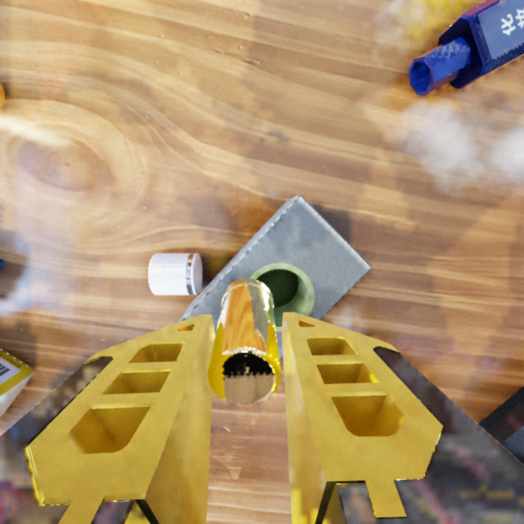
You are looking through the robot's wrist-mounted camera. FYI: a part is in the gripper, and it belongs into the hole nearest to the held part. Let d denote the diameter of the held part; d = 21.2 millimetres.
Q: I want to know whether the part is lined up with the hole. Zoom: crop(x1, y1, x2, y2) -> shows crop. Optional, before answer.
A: crop(170, 240, 360, 430)
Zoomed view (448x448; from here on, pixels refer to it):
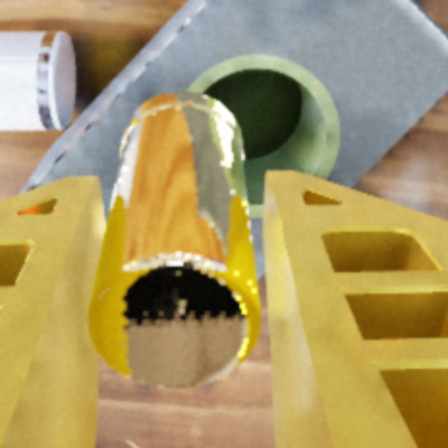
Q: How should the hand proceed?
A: Swing the part's tail end 3 degrees right and 13 degrees toward the camera, pivoting on its leading end. Move the part 13.3 mm right and 2.5 mm away from the camera. Then guide it straight in.
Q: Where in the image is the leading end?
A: (182, 144)
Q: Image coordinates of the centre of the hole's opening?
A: (256, 138)
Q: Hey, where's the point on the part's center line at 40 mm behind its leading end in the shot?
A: (176, 322)
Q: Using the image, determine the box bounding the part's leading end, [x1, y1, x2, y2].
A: [122, 91, 242, 194]
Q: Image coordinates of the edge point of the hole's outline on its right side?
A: (325, 126)
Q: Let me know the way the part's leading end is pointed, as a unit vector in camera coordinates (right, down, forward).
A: [-0.03, -0.39, 0.92]
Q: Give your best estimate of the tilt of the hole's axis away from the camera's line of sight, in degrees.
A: 19 degrees
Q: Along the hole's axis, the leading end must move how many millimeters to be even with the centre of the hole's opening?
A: 4.3 mm
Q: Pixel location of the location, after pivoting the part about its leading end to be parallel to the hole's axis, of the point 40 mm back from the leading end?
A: (180, 255)
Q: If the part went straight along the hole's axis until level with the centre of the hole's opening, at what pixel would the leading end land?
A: (182, 137)
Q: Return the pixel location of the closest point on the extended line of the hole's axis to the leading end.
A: (258, 145)
